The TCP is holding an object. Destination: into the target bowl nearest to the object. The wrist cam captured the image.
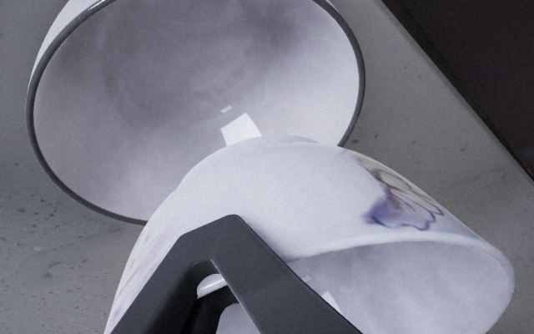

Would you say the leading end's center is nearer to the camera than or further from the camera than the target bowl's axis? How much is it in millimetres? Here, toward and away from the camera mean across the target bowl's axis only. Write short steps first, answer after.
Leading end at (258, 195), target bowl at (207, 125)
Gap along the axis ≈ 19.0 mm
Pushed straight in, it lands at (245, 154)
Its miss has a component of 38.2 px further from the camera
Scale that way ≈ 2.02 px/mm
Offset = 38.2 / 2.02 = 18.9 mm
Answer: Further, 18.9 mm
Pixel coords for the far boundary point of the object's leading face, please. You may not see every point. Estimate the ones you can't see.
(269, 239)
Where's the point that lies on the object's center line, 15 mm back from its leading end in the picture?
(269, 231)
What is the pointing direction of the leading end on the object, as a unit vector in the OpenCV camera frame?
[-0.25, -0.73, 0.63]
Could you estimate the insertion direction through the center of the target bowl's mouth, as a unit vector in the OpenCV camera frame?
[-0.25, -0.73, 0.64]
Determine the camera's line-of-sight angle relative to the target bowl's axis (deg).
44°
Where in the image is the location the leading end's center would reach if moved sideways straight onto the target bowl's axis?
(218, 167)
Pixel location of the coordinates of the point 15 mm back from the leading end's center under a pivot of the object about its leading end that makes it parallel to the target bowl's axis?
(269, 231)
